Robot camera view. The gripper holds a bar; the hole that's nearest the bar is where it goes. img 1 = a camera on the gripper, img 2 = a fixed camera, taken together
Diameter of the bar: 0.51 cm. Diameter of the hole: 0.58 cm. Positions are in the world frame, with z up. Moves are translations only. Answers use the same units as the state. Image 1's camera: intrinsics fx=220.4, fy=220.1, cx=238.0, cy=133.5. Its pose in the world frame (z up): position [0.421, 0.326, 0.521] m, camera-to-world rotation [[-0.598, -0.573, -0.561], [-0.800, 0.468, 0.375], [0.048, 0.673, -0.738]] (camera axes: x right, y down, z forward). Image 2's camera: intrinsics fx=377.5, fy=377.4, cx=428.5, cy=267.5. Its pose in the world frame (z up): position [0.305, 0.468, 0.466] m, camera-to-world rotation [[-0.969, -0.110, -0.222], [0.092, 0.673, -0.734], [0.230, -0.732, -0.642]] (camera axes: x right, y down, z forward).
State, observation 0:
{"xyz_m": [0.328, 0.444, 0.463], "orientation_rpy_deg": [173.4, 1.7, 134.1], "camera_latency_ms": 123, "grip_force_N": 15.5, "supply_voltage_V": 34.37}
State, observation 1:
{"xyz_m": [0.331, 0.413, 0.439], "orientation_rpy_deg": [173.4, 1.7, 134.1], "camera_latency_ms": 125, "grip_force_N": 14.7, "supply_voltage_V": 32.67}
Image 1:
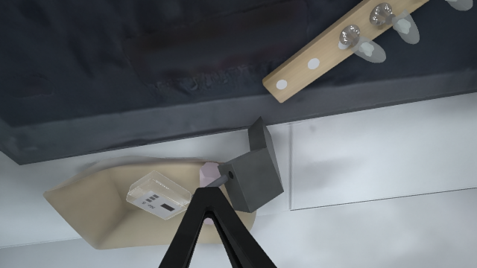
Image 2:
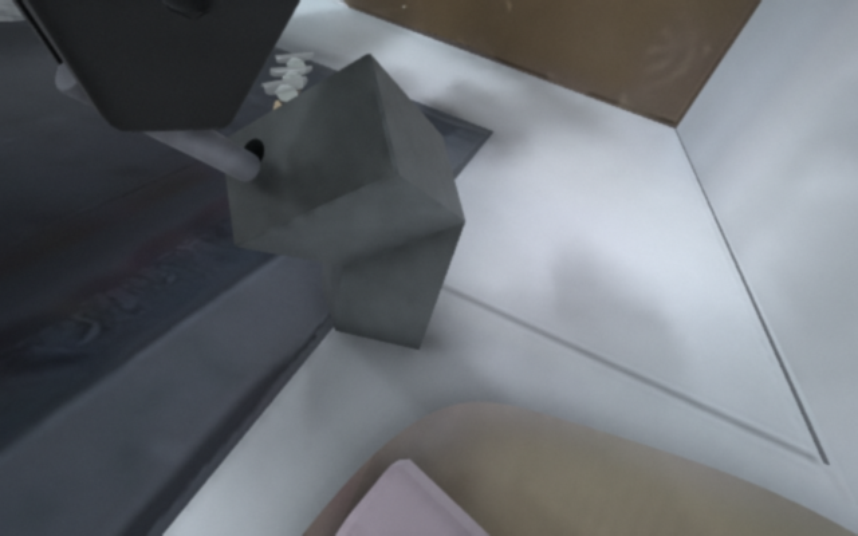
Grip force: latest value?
14.7 N

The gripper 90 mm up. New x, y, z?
[0.331, 0.413, 0.529]

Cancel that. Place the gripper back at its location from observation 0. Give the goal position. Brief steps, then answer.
Now at [0.331, 0.413, 0.439]
Move by [-0.003, 0.031, 0.024]
x: 0.331 - 0.003 = 0.328
y: 0.413 + 0.031 = 0.444
z: 0.439 + 0.024 = 0.463
Answer: [0.328, 0.444, 0.463]
